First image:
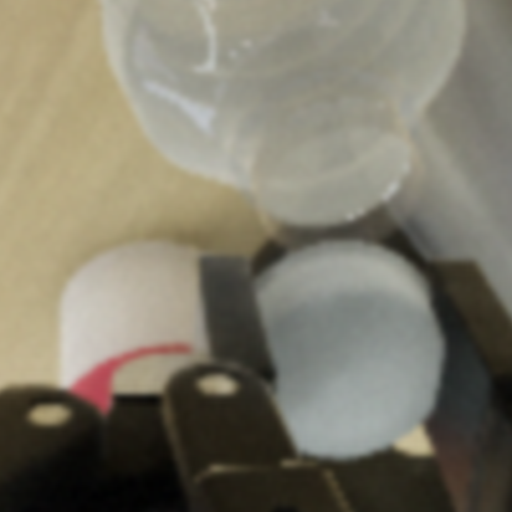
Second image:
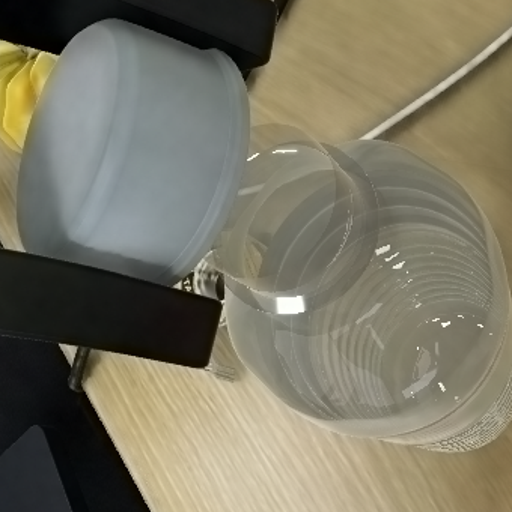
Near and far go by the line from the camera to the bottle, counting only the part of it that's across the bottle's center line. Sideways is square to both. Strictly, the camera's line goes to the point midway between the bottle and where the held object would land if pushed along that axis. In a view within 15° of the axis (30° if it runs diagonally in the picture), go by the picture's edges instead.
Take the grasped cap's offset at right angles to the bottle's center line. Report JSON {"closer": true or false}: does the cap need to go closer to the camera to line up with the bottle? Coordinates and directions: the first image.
{"closer": true}

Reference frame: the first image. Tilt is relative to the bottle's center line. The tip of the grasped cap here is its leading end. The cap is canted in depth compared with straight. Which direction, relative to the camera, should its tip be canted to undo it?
Toward the camera

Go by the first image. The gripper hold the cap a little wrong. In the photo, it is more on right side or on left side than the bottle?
Left side
